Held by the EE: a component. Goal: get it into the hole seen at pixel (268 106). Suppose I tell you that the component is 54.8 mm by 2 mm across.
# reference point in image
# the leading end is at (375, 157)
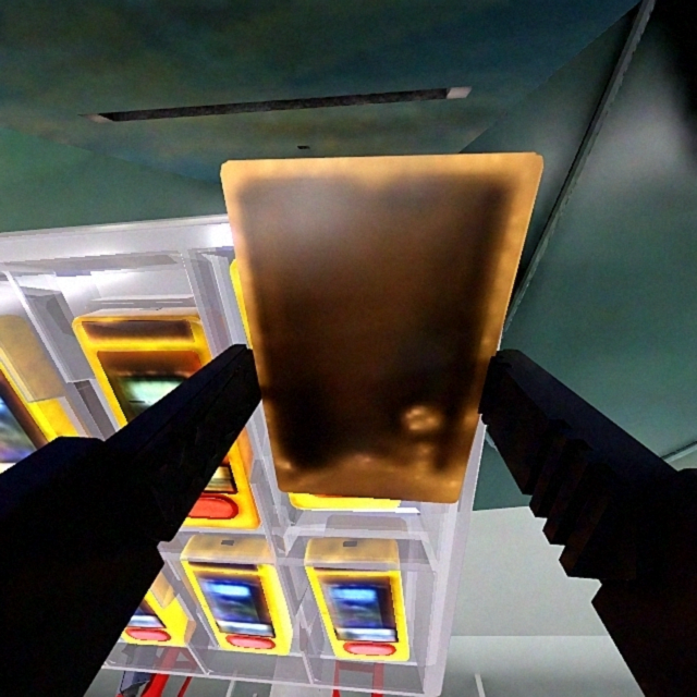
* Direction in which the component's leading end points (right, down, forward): [-0.01, -0.90, -0.44]
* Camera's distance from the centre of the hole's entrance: 6.0 cm
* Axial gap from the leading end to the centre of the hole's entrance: 7 mm
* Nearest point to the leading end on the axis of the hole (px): (274, 160)
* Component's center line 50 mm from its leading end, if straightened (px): (373, 401)
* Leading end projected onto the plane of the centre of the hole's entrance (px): (375, 102)
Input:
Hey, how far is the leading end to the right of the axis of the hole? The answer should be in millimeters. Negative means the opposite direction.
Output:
17
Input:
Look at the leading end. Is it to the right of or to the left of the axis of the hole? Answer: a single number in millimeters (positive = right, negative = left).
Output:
17
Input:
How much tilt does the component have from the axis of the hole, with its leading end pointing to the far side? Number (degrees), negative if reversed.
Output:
-2.2
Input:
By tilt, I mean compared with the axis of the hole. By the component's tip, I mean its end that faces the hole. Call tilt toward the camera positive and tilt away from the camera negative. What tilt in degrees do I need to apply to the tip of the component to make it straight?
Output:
-2.2°
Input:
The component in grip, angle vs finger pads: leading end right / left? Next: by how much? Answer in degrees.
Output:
Right, 0.5°
